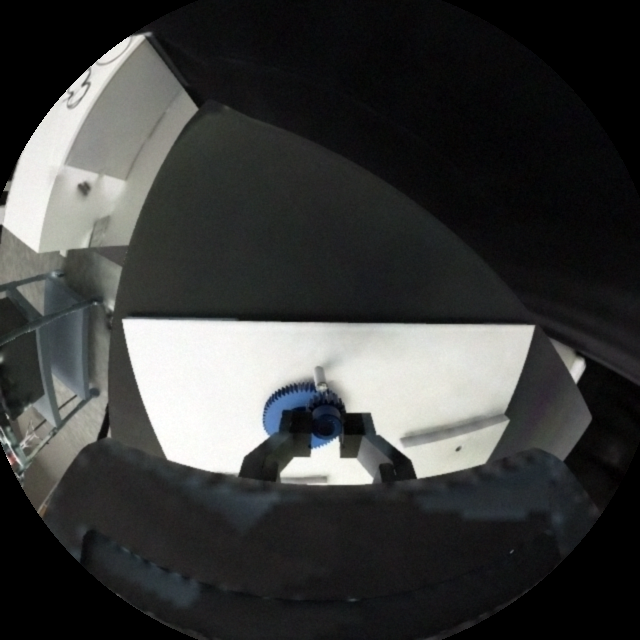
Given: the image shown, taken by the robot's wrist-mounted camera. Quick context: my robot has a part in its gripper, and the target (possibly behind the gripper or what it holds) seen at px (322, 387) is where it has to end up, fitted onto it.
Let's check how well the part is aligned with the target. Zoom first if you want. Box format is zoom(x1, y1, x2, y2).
zoom(260, 350, 360, 450)
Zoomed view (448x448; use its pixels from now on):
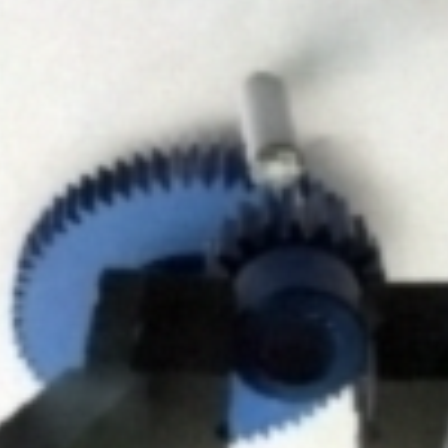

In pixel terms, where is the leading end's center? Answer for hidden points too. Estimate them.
[292, 263]

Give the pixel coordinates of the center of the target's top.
[277, 168]

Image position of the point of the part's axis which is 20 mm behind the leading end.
[298, 346]

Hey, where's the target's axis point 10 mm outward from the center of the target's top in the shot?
[286, 209]

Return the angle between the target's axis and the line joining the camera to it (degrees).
33.7 deg

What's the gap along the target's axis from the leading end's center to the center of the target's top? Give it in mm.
18.9 mm

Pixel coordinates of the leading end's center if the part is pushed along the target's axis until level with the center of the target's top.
[276, 180]

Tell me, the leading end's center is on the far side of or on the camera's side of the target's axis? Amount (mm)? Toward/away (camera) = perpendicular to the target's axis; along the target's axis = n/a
Far side, 2.0 mm

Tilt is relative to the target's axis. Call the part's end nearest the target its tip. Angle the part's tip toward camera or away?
toward

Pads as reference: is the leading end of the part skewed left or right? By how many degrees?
0.0 deg

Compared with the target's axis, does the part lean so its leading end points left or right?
Right

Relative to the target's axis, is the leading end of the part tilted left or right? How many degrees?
Right, 3.2 deg
